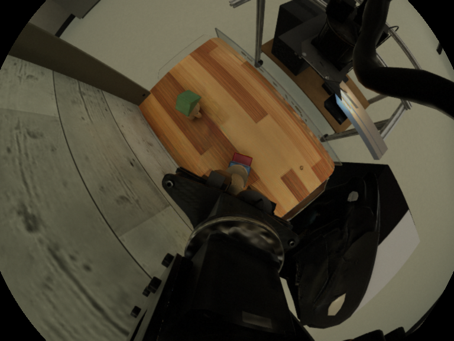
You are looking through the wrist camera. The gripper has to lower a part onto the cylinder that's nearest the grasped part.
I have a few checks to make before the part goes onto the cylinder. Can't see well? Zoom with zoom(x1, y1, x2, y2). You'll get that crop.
zoom(190, 130, 290, 230)
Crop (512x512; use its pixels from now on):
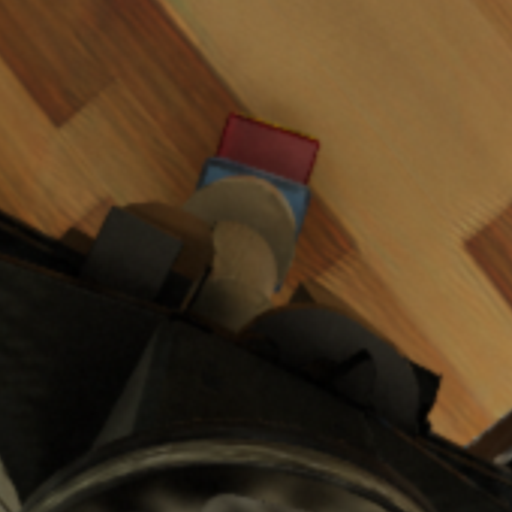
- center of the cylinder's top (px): (233, 241)
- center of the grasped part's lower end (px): (223, 272)
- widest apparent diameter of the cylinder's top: 126 px
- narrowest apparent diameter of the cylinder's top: 123 px
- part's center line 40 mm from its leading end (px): (223, 319)
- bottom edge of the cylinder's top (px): (232, 304)
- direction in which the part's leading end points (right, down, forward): [0.04, -0.14, 0.99]
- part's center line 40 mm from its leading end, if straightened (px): (205, 303)
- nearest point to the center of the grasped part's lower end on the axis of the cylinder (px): (232, 243)
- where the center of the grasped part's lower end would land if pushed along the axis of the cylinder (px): (224, 270)
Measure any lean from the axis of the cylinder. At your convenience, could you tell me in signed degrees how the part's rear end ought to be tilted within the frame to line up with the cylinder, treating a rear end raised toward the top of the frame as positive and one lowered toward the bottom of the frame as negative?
+4°
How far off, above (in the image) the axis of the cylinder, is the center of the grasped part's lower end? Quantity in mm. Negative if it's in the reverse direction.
-6.8
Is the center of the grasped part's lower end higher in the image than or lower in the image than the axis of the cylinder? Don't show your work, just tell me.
lower
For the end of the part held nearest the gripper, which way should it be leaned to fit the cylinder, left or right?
left
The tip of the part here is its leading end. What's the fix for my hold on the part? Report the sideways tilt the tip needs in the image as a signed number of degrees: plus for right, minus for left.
5°
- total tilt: 6°
